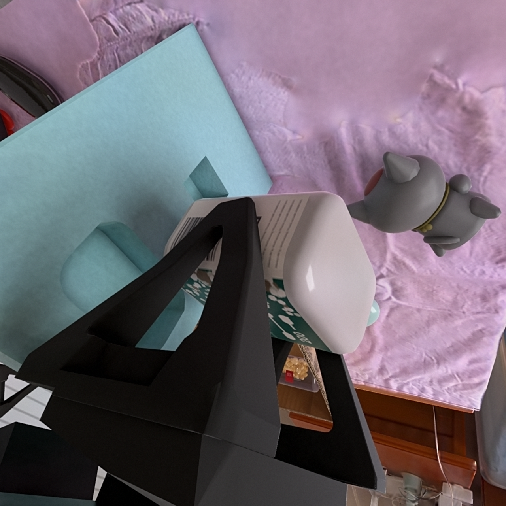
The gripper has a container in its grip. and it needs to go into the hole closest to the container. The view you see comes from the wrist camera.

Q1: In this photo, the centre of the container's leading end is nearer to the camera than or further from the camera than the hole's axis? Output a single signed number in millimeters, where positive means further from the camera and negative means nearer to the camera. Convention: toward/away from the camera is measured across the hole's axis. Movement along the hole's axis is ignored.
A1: +24

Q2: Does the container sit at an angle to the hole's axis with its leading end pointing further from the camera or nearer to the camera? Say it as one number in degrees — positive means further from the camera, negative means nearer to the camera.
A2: +3.5

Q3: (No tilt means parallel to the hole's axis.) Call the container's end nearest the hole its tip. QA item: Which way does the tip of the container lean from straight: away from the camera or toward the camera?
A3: The tip leans 3.5° away from the camera.

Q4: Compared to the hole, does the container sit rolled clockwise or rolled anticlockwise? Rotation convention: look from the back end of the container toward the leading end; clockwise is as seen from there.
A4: Anticlockwise

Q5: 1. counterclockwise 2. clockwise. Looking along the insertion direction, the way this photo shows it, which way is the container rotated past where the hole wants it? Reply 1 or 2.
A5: 1

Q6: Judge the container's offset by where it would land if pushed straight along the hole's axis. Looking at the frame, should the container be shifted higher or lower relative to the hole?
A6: Lower

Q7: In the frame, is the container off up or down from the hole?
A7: up

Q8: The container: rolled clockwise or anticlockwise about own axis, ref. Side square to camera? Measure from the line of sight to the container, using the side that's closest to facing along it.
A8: Clockwise

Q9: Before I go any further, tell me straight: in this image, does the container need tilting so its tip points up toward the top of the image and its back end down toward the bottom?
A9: No

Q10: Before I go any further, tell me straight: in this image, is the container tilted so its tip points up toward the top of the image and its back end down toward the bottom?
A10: Yes

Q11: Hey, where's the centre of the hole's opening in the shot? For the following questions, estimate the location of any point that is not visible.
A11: (133, 290)

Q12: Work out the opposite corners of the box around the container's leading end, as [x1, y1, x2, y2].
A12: [163, 199, 261, 324]

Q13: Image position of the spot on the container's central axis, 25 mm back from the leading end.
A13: (264, 270)

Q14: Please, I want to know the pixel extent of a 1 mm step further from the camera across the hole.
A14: 1.9

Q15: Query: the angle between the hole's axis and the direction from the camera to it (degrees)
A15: 35.5

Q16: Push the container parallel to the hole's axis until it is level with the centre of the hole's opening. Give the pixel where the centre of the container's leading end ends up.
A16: (172, 268)

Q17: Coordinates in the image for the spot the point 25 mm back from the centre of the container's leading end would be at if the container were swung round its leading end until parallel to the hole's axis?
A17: (266, 263)

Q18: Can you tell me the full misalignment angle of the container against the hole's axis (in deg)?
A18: 8.0
